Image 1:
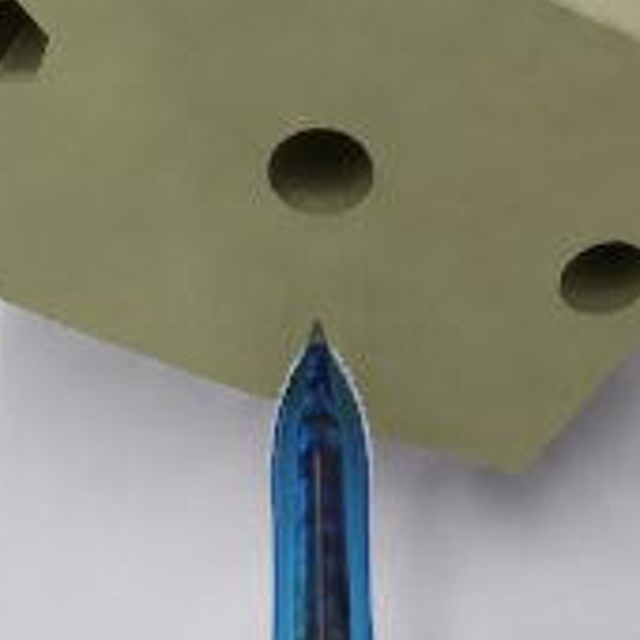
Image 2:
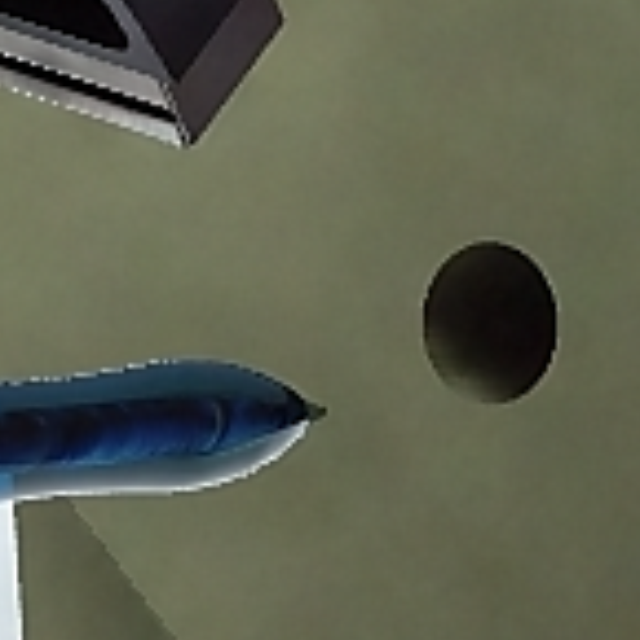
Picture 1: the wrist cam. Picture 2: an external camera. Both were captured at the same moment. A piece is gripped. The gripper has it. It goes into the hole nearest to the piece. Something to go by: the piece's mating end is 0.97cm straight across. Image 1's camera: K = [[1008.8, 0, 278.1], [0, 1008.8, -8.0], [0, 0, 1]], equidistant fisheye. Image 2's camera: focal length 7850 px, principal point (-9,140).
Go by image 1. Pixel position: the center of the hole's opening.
(320,173)
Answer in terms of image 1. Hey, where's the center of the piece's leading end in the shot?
(317,321)
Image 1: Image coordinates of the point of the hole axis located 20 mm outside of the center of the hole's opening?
(313,281)
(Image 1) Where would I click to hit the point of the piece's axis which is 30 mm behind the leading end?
(321,550)
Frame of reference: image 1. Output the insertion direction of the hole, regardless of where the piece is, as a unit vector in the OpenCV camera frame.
[0.07, -0.41, 0.91]
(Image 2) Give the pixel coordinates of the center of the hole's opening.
(489,323)
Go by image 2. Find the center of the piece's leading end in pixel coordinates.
(325,411)
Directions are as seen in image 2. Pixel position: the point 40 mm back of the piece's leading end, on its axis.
(21,440)
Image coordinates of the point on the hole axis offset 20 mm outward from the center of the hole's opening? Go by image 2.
(338,327)
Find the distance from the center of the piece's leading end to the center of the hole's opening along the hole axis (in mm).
18.8 mm
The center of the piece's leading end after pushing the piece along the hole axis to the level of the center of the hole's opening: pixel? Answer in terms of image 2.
(466,405)
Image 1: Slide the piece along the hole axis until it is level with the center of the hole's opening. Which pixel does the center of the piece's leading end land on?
(323,218)
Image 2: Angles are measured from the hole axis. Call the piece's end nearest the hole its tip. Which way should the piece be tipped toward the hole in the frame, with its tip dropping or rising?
dropping
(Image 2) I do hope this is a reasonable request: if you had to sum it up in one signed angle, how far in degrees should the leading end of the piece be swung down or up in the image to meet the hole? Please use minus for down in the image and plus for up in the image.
-2°
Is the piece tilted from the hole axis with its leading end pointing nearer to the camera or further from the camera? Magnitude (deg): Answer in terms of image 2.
further, 3°
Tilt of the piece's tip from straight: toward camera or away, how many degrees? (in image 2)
Away, 3°
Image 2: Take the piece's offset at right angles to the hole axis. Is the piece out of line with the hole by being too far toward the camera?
No
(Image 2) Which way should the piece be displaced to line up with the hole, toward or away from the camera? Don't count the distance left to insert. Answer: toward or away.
toward
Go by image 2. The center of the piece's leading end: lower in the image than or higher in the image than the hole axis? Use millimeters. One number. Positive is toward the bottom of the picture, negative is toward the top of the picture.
6.4
